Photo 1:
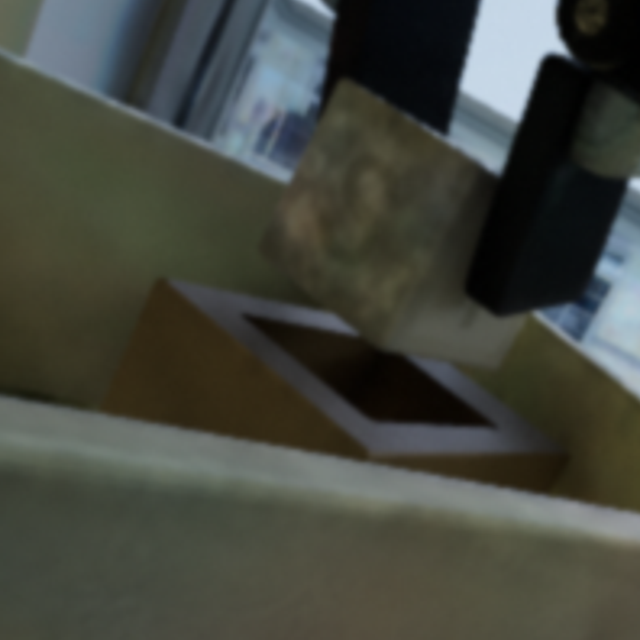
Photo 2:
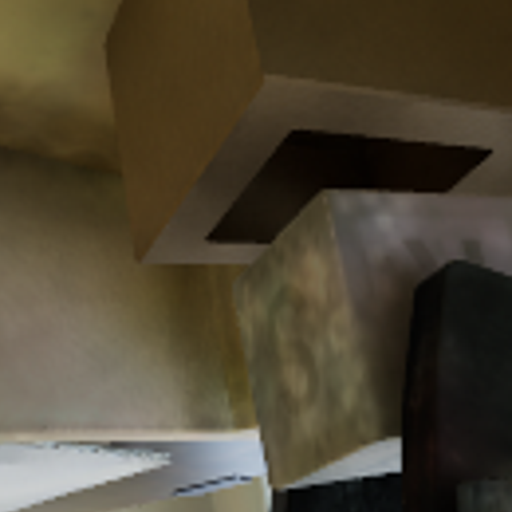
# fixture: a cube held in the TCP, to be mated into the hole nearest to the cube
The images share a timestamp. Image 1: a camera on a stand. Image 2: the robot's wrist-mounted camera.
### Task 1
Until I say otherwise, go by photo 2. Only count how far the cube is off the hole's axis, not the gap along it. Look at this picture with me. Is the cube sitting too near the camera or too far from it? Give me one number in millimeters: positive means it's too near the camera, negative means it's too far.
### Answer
+3.7 mm

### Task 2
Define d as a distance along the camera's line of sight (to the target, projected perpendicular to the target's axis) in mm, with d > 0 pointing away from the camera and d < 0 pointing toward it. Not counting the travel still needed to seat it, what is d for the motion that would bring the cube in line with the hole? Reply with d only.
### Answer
3.7

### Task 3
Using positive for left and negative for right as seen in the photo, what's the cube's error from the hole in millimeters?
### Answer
-2.0 mm

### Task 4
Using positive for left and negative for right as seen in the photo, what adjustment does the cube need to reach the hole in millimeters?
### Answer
+2.0 mm
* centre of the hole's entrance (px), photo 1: [378, 374]
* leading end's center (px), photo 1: [383, 316]
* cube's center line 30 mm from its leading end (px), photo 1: [469, 154]
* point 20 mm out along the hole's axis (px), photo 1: [431, 268]
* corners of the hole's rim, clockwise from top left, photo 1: [237, 312], [384, 340], [500, 428], [371, 421]
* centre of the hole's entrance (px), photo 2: [345, 197]
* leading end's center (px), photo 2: [369, 239]
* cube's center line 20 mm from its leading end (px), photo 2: [402, 379]
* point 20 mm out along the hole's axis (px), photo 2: [375, 327]
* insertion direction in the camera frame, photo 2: [-0.22, -0.93, 0.30]
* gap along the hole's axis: 8.7 mm
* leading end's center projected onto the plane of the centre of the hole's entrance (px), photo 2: [356, 183]
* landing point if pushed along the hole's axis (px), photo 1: [360, 361]
